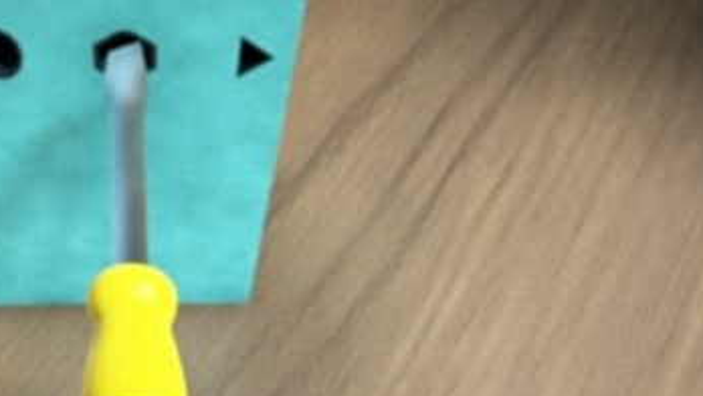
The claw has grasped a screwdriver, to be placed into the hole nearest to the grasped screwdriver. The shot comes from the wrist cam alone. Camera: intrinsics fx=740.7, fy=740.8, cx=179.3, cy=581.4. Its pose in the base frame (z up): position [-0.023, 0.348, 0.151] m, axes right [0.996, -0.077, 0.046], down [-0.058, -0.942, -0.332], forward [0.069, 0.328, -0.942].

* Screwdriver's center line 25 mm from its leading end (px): (128, 174)
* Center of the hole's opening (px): (125, 56)
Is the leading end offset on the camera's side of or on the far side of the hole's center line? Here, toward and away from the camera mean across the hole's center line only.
Camera's side
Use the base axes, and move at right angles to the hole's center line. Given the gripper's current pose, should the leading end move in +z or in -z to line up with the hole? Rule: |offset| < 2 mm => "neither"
-z
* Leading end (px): (125, 49)
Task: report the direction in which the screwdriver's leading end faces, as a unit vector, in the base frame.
[0.04, 1.00, 0.03]
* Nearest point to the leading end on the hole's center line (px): (126, 92)
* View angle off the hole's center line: 35°
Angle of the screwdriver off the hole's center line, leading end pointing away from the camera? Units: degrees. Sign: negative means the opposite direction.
-2
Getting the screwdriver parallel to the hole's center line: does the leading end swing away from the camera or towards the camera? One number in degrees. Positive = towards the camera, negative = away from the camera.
-2
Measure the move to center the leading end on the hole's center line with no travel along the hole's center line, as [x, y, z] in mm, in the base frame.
[0.0, 0.0, -7.1]
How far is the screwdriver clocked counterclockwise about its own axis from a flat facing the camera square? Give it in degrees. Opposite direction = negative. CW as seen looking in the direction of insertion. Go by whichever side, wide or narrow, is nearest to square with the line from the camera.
19
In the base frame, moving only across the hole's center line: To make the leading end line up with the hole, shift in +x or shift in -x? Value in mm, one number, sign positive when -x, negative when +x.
0.0
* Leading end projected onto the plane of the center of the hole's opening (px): (124, 12)
